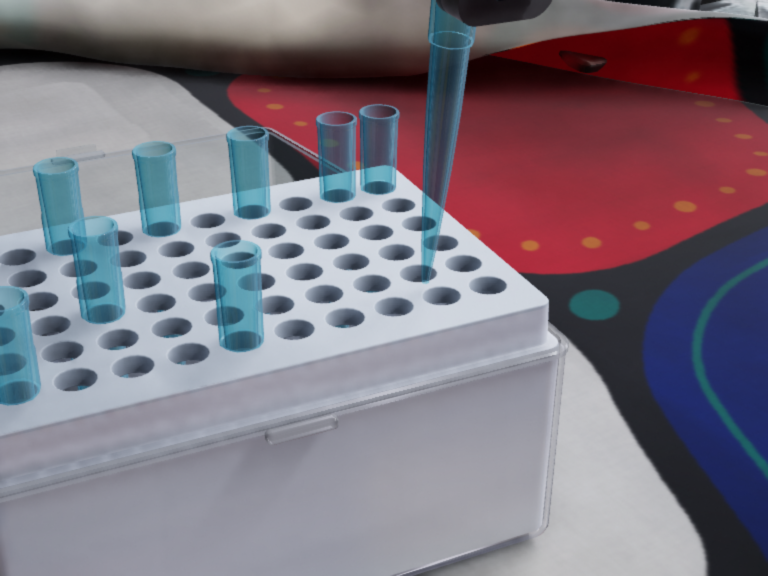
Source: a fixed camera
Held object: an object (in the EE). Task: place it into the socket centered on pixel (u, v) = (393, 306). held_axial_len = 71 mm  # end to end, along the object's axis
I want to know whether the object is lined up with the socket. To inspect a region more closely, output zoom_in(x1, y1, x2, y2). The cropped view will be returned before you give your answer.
zoom_in(250, 130, 490, 370)
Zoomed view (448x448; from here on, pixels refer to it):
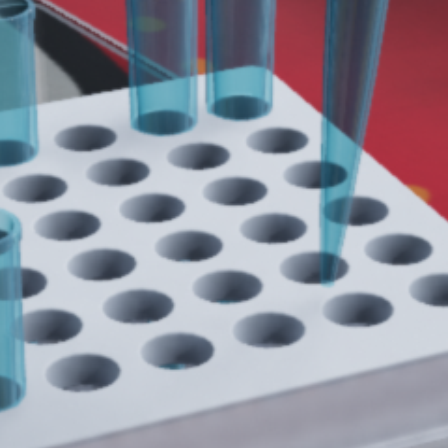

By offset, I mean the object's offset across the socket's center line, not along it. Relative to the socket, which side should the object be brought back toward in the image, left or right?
Left

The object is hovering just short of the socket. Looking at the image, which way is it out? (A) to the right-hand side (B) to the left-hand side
A

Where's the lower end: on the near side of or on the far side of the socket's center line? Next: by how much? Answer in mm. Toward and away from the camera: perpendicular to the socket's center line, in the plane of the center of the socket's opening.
7 mm to the far side

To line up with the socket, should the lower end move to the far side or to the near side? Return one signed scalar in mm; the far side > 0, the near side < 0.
-7

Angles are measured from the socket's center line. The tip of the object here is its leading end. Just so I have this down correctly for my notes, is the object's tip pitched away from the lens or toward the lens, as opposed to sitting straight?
Away

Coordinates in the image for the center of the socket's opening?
(268, 329)

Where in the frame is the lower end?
(327, 283)

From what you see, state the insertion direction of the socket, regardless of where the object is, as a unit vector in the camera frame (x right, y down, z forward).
[0.00, 0.88, 0.48]

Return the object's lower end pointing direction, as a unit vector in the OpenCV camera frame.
[-0.07, 0.83, 0.55]

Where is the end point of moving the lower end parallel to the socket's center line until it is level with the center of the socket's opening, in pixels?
(327, 296)
